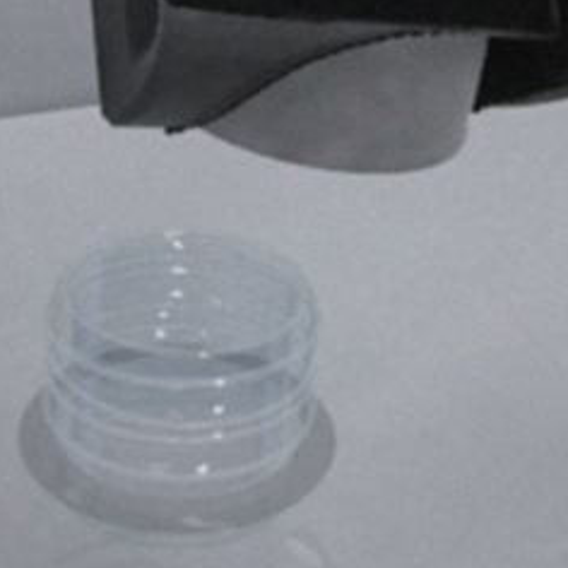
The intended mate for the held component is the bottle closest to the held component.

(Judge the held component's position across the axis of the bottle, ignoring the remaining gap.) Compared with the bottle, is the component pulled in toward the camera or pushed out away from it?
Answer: Pushed out
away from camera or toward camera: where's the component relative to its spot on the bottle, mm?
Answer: away from camera, 12.2 mm
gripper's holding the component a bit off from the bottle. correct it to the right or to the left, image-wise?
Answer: to the left
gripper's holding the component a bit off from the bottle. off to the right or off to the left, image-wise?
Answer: to the right
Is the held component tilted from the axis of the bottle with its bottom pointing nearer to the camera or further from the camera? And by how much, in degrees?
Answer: 1° nearer
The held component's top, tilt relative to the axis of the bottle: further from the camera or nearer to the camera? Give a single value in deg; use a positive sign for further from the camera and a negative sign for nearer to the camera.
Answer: 1
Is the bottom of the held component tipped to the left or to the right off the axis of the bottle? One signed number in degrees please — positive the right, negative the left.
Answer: -6
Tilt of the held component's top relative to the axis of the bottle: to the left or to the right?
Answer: Right
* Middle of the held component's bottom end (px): (314, 104)
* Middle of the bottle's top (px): (185, 284)
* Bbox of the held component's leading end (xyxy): [160, 45, 465, 174]
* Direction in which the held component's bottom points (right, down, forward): [-0.20, 0.88, 0.43]
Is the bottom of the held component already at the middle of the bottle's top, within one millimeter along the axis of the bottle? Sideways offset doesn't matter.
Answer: No
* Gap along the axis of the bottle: 14.8 mm
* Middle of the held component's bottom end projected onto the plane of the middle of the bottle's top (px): (303, 232)
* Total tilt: 6°
